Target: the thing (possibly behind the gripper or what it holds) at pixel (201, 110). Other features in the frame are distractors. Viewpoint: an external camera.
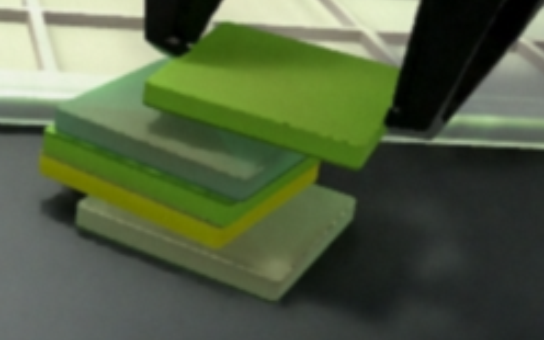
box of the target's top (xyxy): [51, 55, 344, 179]
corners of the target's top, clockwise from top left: [51, 105], [166, 55], [344, 114], [247, 179]
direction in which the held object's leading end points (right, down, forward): [-0.10, 0.93, 0.36]
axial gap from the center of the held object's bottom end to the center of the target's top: 2.9 mm
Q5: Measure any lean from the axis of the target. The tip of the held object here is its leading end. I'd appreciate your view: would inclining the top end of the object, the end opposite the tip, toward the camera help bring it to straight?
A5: No
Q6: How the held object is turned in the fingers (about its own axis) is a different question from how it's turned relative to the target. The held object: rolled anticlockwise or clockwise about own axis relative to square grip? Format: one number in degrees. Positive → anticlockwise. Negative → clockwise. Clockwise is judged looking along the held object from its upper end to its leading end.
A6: 5.7
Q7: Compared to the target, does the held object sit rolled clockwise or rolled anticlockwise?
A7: anticlockwise
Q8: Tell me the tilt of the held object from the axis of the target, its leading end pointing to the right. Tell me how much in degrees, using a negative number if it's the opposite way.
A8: -0.4
